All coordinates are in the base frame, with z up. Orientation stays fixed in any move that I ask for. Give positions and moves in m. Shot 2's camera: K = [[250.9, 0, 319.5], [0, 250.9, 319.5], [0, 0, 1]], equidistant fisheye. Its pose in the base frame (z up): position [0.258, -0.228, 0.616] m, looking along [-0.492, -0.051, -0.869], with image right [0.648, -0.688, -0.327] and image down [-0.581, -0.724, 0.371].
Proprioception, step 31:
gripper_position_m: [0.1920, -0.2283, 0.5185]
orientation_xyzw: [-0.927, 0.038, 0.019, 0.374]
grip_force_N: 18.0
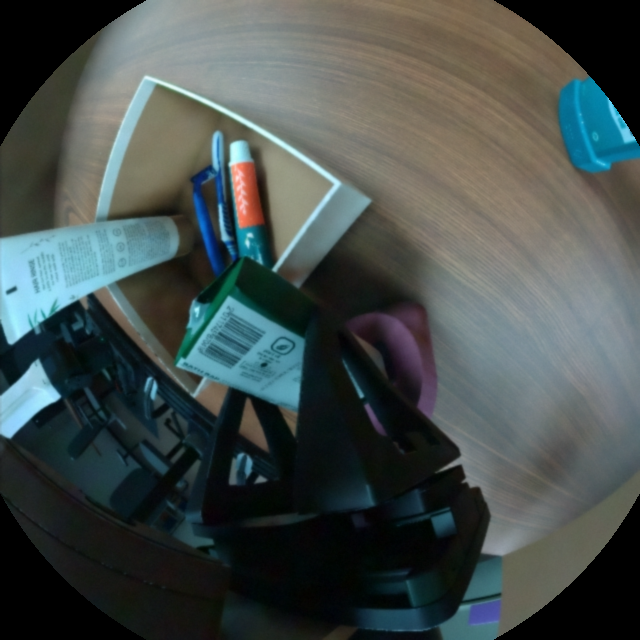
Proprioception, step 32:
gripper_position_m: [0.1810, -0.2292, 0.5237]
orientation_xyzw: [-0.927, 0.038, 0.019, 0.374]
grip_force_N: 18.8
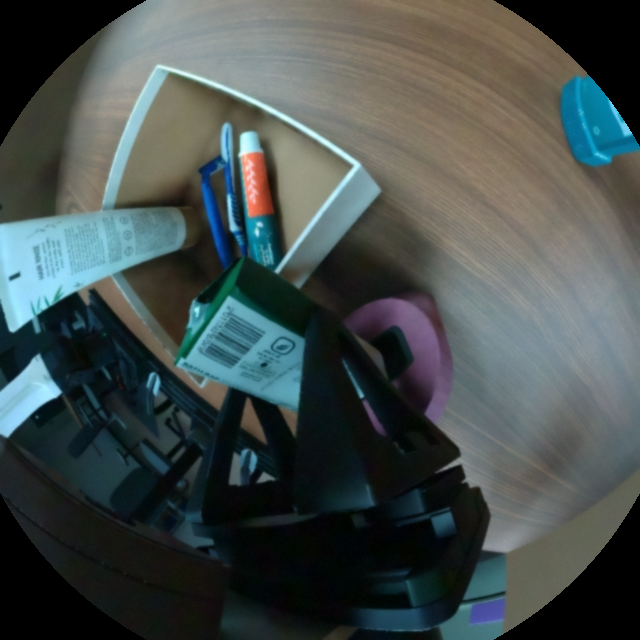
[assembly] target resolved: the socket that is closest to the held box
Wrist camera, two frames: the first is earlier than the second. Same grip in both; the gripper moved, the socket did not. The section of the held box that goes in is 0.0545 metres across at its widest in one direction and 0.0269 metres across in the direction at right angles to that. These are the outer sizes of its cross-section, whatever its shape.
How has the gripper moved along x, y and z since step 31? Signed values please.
[-0.0110, -0.0009, 0.0052]
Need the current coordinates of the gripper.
[0.1810, -0.2292, 0.5237]
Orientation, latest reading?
[-0.927, 0.038, 0.019, 0.374]
